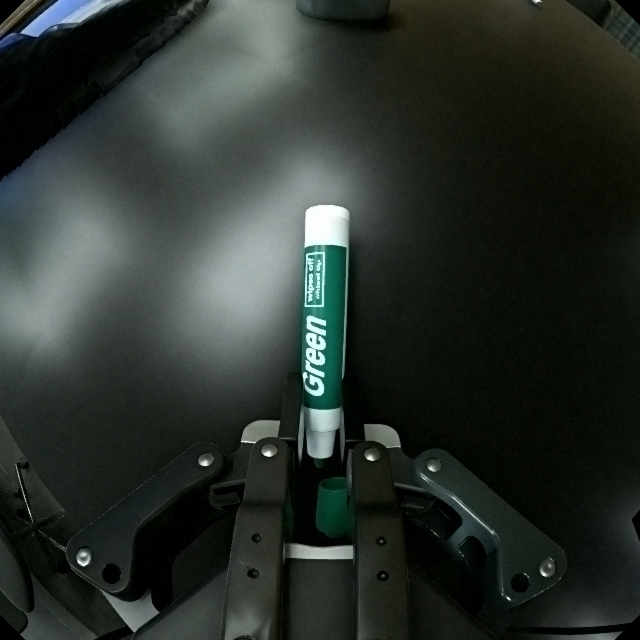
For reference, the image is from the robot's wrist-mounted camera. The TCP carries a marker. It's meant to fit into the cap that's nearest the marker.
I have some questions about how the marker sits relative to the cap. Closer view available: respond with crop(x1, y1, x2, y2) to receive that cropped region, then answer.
crop(250, 380, 400, 530)
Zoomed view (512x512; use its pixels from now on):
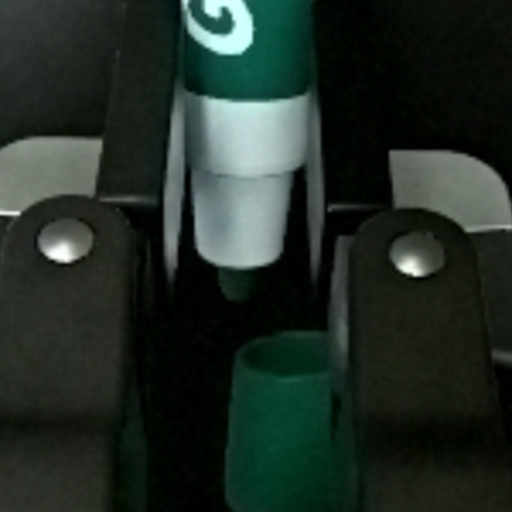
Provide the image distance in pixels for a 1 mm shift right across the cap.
7.8
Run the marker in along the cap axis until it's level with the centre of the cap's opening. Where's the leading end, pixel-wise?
[240, 344]
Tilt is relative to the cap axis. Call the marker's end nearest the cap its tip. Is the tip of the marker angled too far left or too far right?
Too far left
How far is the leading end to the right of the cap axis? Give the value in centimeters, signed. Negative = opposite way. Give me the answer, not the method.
-0.74
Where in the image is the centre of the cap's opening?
[297, 352]
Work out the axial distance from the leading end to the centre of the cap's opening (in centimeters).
0.70
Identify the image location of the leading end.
[237, 297]
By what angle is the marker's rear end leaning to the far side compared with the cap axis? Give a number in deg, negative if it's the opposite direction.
-8
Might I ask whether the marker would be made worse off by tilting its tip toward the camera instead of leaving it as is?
No
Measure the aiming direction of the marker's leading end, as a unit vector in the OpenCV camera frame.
[-0.03, 1.00, 0.01]
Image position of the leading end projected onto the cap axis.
[295, 304]
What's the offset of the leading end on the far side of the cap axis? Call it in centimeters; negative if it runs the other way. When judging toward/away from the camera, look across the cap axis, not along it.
0.37
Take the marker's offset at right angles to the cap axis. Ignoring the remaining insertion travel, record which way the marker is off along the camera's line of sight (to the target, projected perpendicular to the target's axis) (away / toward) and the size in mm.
Away, 3.7 mm
